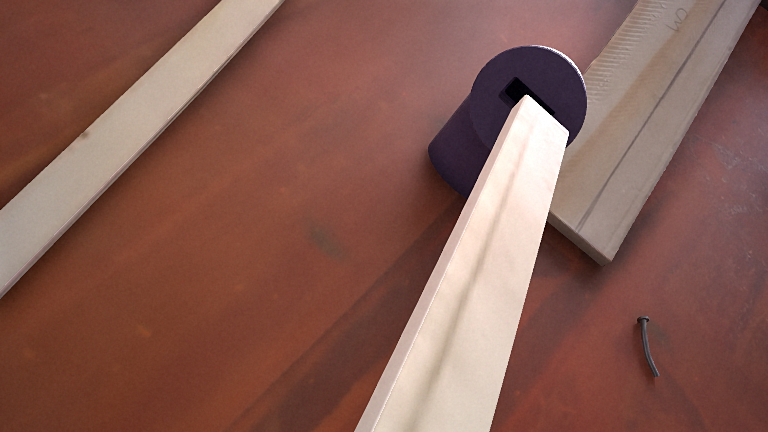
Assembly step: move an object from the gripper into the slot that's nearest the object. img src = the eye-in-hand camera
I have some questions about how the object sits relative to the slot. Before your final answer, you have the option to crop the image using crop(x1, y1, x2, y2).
crop(490, 50, 630, 190)
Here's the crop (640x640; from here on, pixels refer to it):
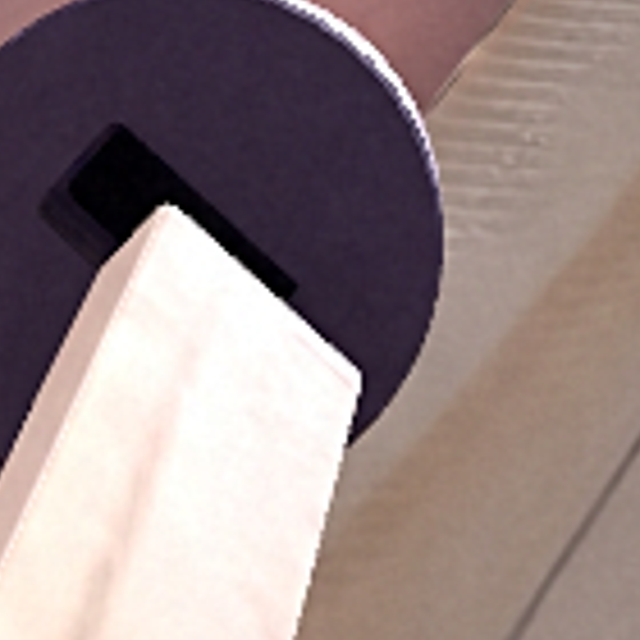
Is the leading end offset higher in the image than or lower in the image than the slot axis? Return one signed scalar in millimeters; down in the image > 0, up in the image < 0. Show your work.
Leading end at (230, 324), slot at (168, 252)
Gap along the axis ≈ 23.2 mm
Pushed straight in, it lands at (248, 289)
Its miss has a component of 35.2 px down in the image
Scale that way ≈ 15.86 px/mm
Offset = 35.2 / 15.86 = 2.2 mm
So: 2.2
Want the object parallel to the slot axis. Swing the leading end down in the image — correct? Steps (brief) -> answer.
Leading end at (230, 324)
30 mm back along its center line: (164, 503)
If it were straight, that would be at (200, 382)
The difference has a component of 123.8 px down in the image
At about 20.14 px/mm, that's 123.8 / 20.14 = 6.1 mm
Its back end leans asin(6.1 / 30) = 12° that way, so its leading end points up in the image
So: Yes
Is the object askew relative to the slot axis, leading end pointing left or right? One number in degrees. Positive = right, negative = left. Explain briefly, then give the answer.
Leading end at (230, 324)
30 mm back along its center line: (164, 503)
If it were straight, that would be at (200, 382)
The difference has a component of 31.8 px left
At about 20.53 px/mm, that's 31.8 / 20.53 = 1.5 mm
Its back end leans asin(1.5 / 30) = 3° that way, so its leading end points right
So: 3
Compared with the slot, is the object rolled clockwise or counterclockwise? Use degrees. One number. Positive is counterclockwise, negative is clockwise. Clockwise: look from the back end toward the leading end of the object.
-1
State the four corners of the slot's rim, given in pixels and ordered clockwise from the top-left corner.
(116, 115), (310, 295), (221, 387), (29, 209)
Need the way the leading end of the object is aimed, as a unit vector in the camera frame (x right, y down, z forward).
[0.29, -0.40, 0.87]
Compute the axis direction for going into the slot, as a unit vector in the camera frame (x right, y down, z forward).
[0.24, -0.21, 0.95]
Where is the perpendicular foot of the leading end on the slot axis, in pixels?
(141, 283)
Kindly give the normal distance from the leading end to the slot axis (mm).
5.6 mm
